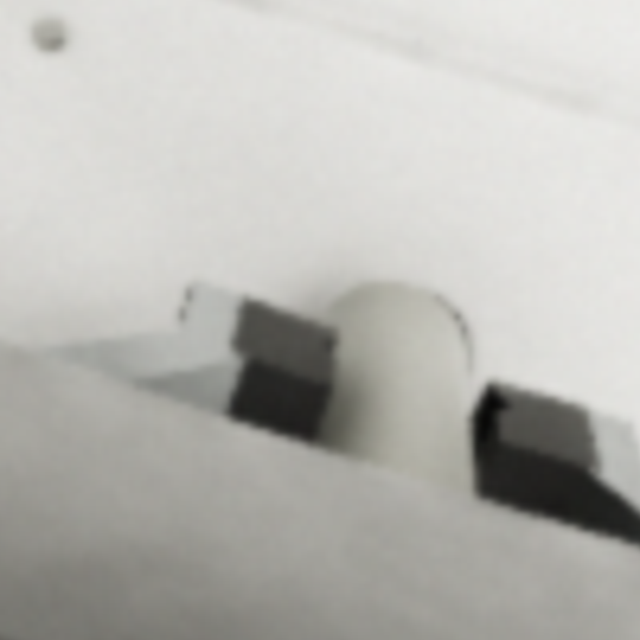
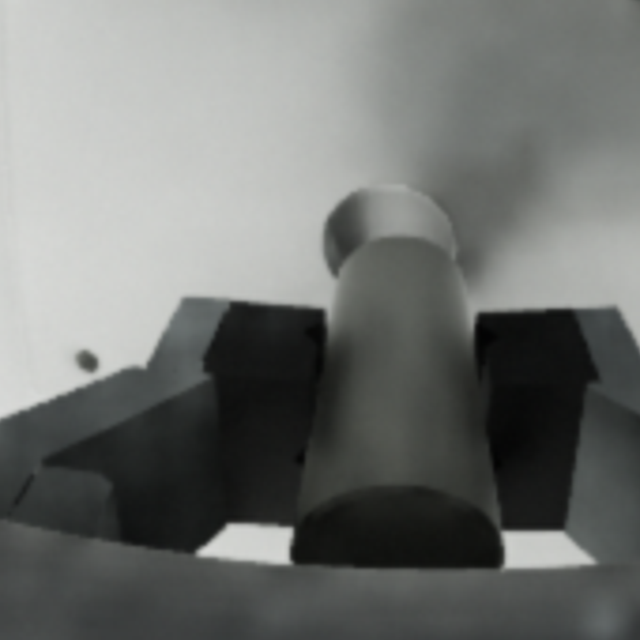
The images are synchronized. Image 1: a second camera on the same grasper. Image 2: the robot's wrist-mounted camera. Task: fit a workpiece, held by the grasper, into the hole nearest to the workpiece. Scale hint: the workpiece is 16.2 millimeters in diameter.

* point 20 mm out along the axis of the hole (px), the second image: x=371, y=312
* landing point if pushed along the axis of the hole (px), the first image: x=384, y=324

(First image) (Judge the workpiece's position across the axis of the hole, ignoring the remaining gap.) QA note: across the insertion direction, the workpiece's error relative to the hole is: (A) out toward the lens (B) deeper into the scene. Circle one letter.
A

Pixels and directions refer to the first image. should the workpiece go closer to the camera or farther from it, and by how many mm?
farther from the camera, 4.0 mm
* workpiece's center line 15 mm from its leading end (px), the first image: x=385, y=409
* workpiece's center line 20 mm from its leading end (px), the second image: x=399, y=375
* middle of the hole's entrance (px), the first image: x=392, y=356

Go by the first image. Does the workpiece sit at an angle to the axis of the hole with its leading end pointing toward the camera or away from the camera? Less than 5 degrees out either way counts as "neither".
neither
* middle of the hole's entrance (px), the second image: x=388, y=247
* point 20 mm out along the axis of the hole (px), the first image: x=402, y=444
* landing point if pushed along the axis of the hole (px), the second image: x=404, y=271
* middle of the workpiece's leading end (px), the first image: x=387, y=350
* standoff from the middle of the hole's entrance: 6.6 mm
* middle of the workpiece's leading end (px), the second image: x=400, y=292

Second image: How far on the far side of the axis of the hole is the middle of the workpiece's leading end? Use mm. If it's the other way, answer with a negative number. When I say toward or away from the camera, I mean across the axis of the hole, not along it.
3.0

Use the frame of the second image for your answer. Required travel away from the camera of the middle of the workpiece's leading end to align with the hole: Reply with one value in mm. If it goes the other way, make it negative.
-3.0
